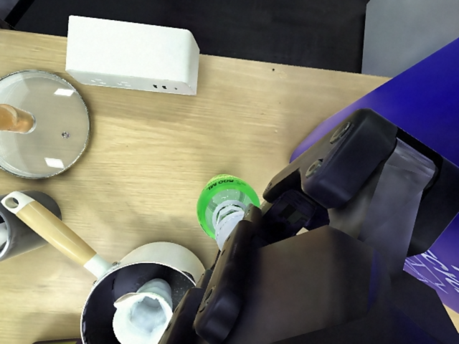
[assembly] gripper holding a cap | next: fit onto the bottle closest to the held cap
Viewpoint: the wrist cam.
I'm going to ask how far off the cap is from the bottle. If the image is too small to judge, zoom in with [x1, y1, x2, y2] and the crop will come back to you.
[170, 170, 270, 270]
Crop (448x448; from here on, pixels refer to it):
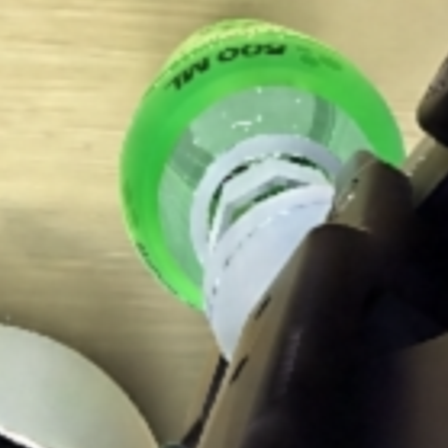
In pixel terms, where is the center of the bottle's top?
(286,251)
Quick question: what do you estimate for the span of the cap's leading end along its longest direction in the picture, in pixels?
197
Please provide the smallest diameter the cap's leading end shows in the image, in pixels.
146
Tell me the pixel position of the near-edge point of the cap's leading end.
(279,191)
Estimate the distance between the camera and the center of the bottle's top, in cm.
14.9 cm
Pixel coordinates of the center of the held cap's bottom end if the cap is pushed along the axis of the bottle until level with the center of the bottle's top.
(288,254)
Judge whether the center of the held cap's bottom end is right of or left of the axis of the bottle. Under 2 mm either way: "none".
none
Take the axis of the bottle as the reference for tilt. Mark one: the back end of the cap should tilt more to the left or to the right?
left
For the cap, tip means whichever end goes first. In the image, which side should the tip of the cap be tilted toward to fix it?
Right
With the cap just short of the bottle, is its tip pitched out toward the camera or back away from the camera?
Out toward the camera
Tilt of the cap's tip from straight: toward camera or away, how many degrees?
Toward, 25°
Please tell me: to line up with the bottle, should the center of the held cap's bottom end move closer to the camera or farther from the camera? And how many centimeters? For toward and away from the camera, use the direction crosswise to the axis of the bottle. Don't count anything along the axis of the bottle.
0.06 cm closer
